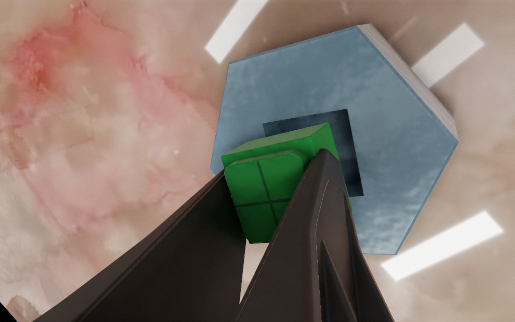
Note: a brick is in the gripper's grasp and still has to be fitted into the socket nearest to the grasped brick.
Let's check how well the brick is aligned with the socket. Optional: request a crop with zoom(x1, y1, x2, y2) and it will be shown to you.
zoom(190, 20, 420, 250)
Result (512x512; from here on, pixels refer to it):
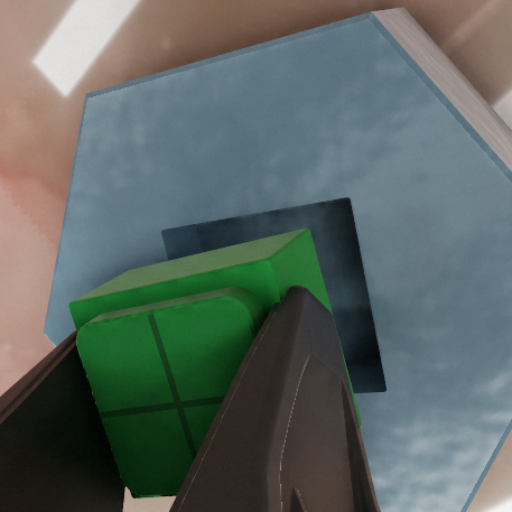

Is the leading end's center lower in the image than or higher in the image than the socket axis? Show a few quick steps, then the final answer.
Leading end at (240, 345), socket at (270, 308)
Gap along the axis ≈ 9.7 mm
Pushed straight in, it lands at (258, 323)
Its miss has a component of 16.2 px toward the bottom of the picture
Scale that way ≈ 5.46 px/mm
Offset = 16.2 / 5.46 = 3.0 mm
Answer: Lower

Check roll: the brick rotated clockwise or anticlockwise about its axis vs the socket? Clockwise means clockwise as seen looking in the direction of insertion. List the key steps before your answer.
Across its leading end, its midline runs from (212, 250) to (266, 435)
Matched to the socket, that would run from (219, 248) to (260, 436)
So it's rolled about 4° anticlockwise
Answer: Anticlockwise

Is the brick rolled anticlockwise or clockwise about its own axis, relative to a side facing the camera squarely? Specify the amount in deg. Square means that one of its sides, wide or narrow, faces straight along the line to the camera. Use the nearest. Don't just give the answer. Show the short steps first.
Across its leading end, its midline runs from (212, 250) to (266, 435)
Square to the camera, that would run from (170, 275) to (312, 416)
So it's rolled about 32° clockwise
Answer: Clockwise, 32°

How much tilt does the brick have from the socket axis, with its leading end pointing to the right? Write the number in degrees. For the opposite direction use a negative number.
1

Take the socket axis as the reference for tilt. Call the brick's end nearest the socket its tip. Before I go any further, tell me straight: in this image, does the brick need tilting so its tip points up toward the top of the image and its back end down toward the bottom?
Yes

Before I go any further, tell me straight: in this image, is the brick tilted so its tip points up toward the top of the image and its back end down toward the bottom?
No
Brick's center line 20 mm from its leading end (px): (191, 393)
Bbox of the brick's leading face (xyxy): [127, 227, 363, 444]
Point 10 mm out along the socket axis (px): (252, 330)
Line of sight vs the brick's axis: 28°
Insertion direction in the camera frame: [0.42, -0.35, 0.84]
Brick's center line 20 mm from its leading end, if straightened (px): (193, 401)
